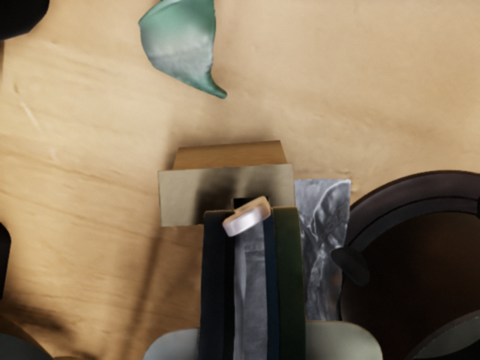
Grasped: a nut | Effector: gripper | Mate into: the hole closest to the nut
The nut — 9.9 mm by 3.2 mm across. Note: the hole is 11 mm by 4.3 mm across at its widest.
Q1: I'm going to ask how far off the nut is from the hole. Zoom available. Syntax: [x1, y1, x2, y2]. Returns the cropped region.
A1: [210, 170, 310, 270]
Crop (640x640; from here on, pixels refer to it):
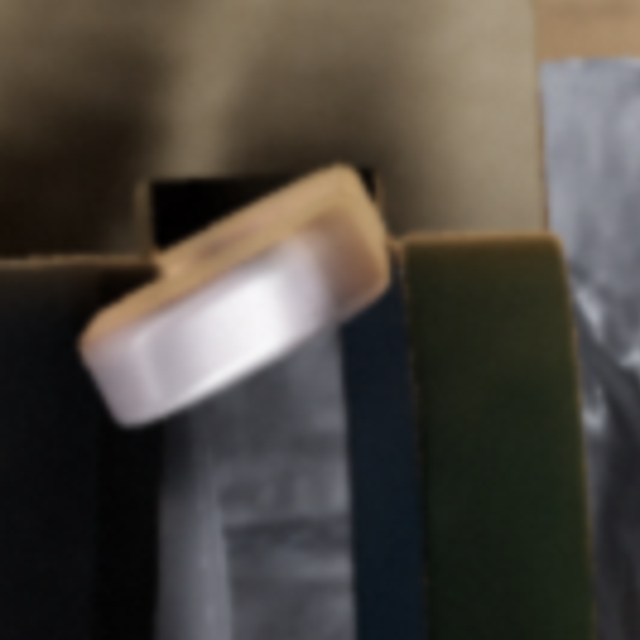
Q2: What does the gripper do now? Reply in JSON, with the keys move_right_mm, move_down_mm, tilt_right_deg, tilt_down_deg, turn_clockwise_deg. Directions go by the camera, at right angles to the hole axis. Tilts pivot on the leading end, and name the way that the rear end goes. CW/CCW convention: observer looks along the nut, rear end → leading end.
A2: {"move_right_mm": -0.2, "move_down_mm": 0.4, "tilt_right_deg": 1, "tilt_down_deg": -1, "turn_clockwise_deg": 25}
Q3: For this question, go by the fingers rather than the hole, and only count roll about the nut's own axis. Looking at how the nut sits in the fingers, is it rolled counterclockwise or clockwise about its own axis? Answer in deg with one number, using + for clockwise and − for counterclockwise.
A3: -25
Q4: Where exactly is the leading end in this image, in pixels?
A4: (255, 250)
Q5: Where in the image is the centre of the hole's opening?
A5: (258, 223)
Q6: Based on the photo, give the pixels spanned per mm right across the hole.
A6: 22.6
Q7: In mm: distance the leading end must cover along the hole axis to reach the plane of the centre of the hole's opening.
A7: Hard to tell when looking along the axis: probably 10 to 25 mm. A look from the side would settle it.
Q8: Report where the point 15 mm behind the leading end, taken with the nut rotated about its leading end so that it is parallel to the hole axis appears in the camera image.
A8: (248, 286)
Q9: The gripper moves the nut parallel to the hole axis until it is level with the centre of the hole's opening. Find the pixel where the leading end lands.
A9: (262, 214)
